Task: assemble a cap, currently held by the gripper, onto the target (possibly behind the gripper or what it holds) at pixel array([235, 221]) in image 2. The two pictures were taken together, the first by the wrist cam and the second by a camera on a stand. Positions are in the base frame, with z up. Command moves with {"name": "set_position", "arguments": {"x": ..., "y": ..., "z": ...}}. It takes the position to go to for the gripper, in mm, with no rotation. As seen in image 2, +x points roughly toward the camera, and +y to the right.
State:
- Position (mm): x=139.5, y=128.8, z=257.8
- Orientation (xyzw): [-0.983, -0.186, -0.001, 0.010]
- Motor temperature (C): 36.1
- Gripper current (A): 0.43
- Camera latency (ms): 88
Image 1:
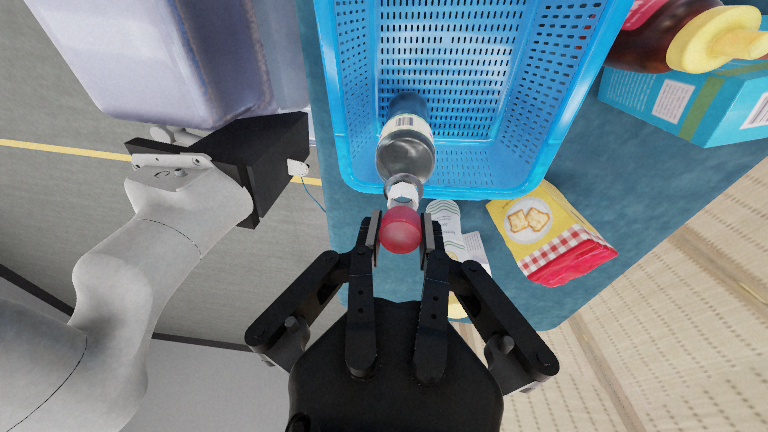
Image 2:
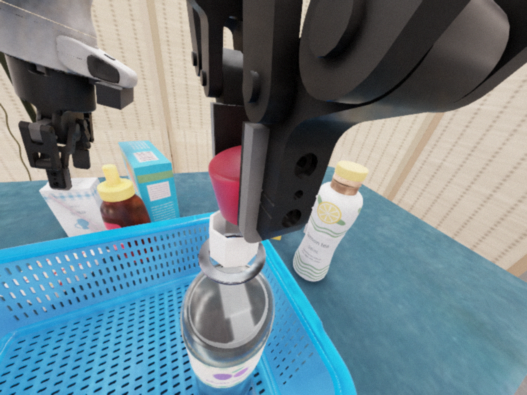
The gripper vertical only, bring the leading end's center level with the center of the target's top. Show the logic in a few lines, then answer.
Now at x=139.5, y=128.8, z=257.8
Move by x=0.0, y=0.0, z=-9.9
x: 139.5 + 0.0 = 139.5
y: 128.8 + 0.0 = 128.8
z: 257.8 - 9.9 = 247.9
=> {"name": "set_position", "arguments": {"x": 139.5, "y": 128.8, "z": 247.9}}
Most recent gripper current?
0.43 A
